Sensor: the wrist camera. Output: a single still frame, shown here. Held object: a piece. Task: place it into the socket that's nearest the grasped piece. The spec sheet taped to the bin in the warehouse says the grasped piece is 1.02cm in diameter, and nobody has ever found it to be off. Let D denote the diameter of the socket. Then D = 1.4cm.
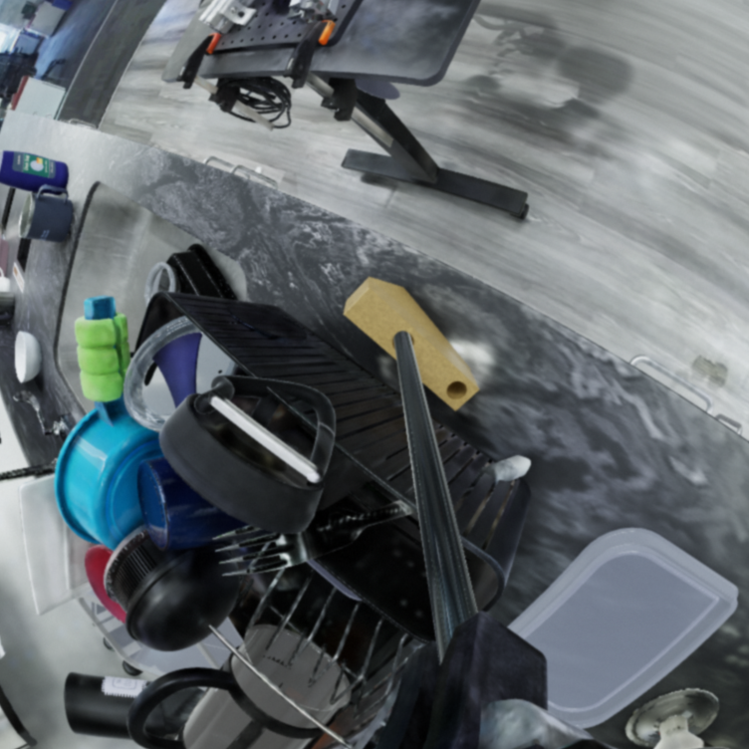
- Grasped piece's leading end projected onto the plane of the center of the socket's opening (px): (401, 332)
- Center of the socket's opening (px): (403, 342)
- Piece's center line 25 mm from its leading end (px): (405, 354)
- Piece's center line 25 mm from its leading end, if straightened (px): (405, 354)
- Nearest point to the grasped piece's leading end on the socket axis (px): (404, 349)
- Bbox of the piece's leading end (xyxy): [393, 330, 410, 346]
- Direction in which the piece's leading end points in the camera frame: [-0.06, -0.40, 0.91]
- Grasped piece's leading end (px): (402, 338)
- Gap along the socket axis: 11.3 mm

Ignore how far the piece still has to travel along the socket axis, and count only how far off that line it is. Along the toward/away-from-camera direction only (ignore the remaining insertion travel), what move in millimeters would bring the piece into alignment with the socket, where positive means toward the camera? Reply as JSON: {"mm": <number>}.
{"mm": -6.9}

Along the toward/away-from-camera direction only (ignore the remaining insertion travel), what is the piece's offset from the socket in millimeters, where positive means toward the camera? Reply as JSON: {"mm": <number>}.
{"mm": 6.9}
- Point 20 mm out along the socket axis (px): (405, 354)
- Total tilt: 0°
